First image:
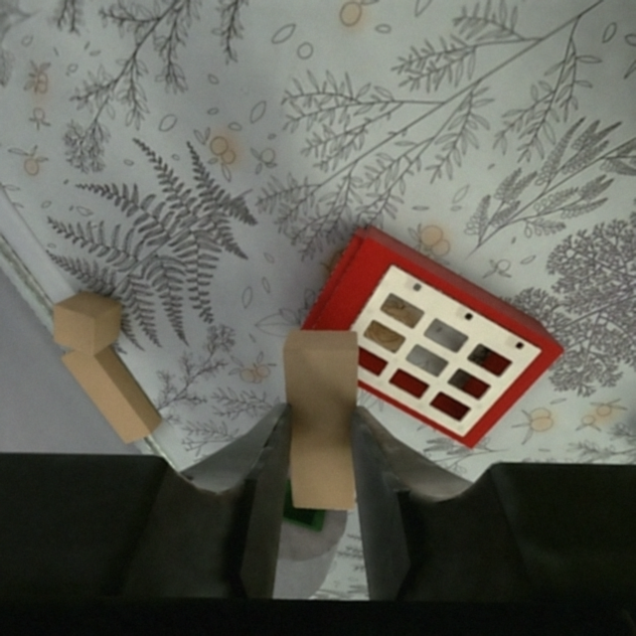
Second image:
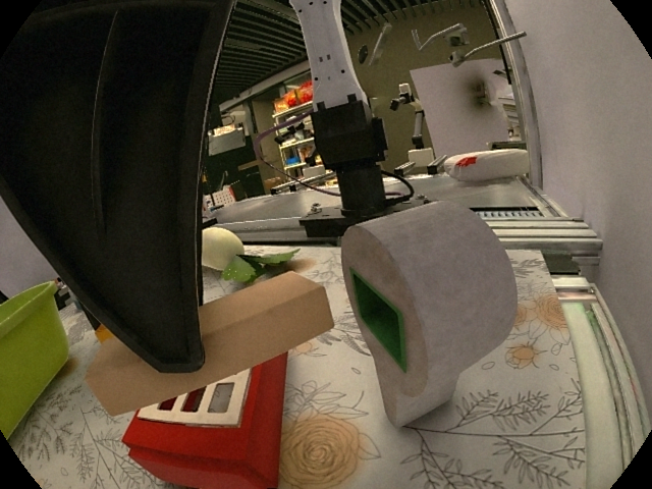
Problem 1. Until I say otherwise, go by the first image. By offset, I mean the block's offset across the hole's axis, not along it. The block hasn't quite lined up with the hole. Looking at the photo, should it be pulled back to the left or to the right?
It should be pulled back to the left.
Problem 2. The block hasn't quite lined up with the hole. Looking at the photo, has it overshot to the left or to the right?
It has overshot to the right.
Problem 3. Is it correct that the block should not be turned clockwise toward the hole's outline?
No
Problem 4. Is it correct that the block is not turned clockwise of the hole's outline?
Yes
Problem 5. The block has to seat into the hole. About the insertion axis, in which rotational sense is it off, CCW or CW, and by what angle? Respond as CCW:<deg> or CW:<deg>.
CCW:5
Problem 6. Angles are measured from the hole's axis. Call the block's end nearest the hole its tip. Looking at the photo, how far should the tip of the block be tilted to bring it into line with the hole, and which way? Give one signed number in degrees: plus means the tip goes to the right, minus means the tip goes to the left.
-15°
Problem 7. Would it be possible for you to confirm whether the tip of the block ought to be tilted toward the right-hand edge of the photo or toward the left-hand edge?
It ought to be tilted toward the left-hand edge.
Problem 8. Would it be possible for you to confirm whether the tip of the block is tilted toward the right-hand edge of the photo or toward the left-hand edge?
It is tilted toward the right-hand edge.
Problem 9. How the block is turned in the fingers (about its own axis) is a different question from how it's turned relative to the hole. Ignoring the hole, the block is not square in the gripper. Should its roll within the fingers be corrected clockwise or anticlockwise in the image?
Anticlockwise
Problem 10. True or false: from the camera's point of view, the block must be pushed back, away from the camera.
True
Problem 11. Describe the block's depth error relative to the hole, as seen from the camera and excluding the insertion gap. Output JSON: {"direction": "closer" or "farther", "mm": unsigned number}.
{"direction": "closer", "mm": 5}
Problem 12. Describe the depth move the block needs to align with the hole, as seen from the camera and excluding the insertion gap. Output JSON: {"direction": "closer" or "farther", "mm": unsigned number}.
{"direction": "farther", "mm": 5}
